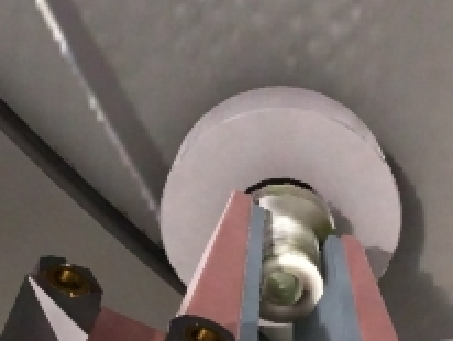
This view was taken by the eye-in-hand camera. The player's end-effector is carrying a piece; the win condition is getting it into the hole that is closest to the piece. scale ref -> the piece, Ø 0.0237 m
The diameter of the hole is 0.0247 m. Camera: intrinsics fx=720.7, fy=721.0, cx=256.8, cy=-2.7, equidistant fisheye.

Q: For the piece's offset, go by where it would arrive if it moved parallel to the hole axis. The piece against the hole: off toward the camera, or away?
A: toward the camera
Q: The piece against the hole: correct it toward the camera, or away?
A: away
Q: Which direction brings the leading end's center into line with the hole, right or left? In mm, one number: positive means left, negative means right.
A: 0.3
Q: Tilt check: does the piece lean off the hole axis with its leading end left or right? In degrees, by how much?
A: Right, 0.3°
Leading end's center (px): (282, 232)
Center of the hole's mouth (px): (280, 225)
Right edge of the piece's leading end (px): (334, 230)
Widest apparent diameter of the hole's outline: 103 px
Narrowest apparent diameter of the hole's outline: 92 px
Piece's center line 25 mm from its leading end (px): (283, 283)
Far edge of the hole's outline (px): (282, 270)
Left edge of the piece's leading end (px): (229, 233)
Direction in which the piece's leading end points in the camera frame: [0.03, -0.10, 0.99]
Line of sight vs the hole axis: 23.6°
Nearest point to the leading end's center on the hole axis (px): (281, 240)
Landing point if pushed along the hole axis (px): (281, 217)
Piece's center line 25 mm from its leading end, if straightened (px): (283, 282)
